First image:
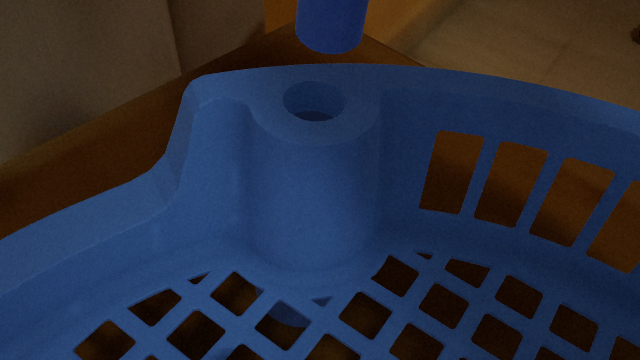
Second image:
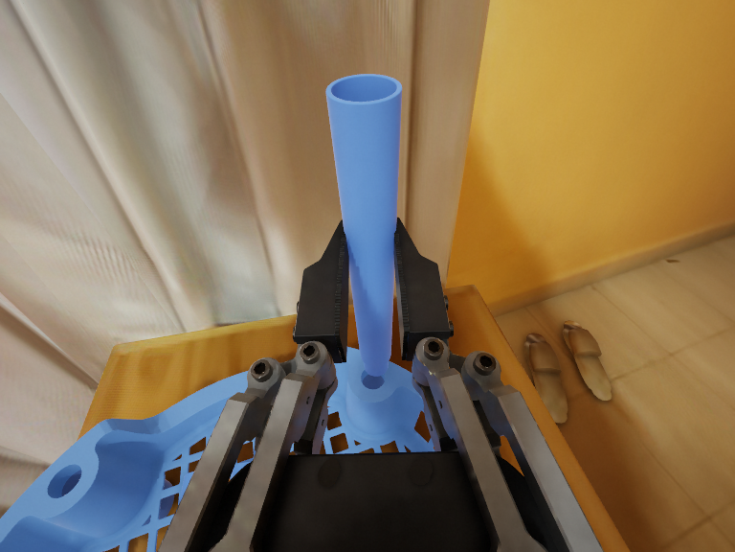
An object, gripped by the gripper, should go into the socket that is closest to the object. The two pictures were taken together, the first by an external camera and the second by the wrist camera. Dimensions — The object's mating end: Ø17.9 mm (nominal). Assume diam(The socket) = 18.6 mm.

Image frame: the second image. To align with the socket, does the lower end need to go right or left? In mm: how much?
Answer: left, 2.8 mm
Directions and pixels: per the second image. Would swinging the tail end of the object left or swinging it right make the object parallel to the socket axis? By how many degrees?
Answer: 0°
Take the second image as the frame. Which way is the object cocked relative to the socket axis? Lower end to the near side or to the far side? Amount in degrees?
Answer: far side, 4°
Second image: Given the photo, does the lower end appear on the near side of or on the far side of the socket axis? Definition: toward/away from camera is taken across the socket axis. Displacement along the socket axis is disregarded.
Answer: near side
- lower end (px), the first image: [328, 35]
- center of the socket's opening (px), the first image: [314, 100]
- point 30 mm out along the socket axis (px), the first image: [320, 7]
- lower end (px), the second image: [376, 364]
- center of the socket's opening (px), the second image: [373, 377]
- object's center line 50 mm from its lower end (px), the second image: [374, 330]
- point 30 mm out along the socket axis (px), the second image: [372, 358]
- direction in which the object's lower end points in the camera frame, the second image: [0.04, 0.64, 0.77]
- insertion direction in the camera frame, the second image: [0.04, 0.69, 0.73]
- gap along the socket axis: 21.3 mm
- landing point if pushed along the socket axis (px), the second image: [376, 378]
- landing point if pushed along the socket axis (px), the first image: [323, 98]
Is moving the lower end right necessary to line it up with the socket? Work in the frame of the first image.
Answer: no
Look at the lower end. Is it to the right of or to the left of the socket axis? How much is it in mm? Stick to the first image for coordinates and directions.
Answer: right, 2.5 mm
